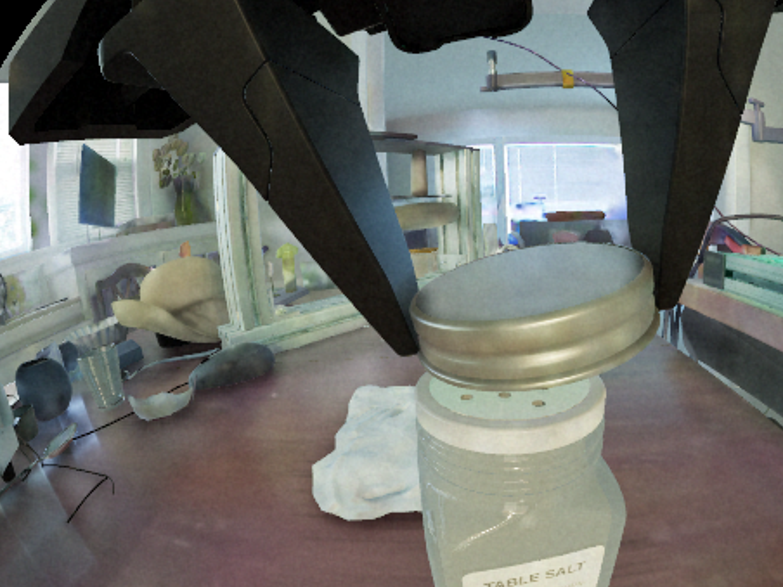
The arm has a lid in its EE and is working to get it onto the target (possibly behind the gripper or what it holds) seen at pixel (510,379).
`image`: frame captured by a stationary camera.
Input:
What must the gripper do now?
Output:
Tilt the lid's rear end 10° right and 8° away from the camera, pivoting on its bottom. Move the lid 5.3 mm left and 3.5 mm away from the camera. Then guide it straight on.
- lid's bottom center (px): (537, 326)
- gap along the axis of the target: 12.3 mm
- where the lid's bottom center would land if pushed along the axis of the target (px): (537, 387)
